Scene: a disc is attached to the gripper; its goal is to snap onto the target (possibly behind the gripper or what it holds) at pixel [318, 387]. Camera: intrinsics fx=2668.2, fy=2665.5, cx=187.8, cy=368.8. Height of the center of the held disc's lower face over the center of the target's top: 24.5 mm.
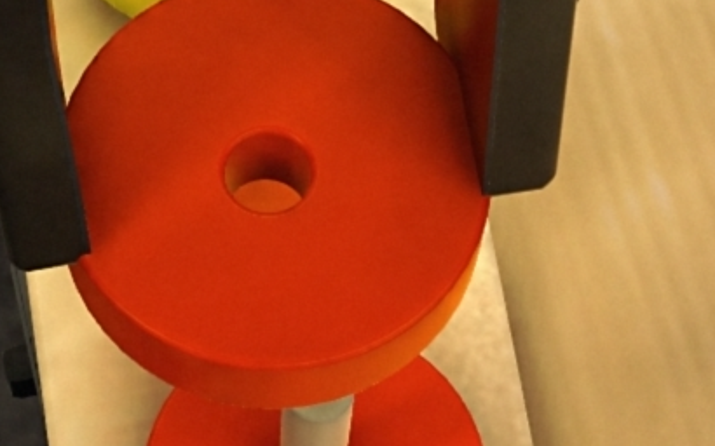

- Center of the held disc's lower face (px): (270, 213)
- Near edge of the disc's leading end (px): (257, 410)
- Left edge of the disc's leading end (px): (61, 199)
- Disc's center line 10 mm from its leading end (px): (273, 164)
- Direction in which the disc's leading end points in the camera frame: [0.01, 0.35, 0.94]
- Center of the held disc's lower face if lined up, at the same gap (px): (327, 295)
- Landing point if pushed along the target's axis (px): (267, 311)
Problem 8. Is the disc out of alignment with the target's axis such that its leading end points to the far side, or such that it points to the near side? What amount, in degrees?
Near side, 1°
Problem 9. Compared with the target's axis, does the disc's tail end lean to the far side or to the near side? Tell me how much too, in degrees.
Far side, 1°
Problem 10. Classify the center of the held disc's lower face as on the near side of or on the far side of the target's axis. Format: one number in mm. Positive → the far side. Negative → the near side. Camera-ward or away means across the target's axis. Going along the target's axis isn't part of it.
+7
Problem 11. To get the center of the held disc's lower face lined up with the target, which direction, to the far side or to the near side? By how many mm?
Near side, 7 mm
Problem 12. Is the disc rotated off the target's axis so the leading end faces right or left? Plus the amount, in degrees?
0°
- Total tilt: 1°
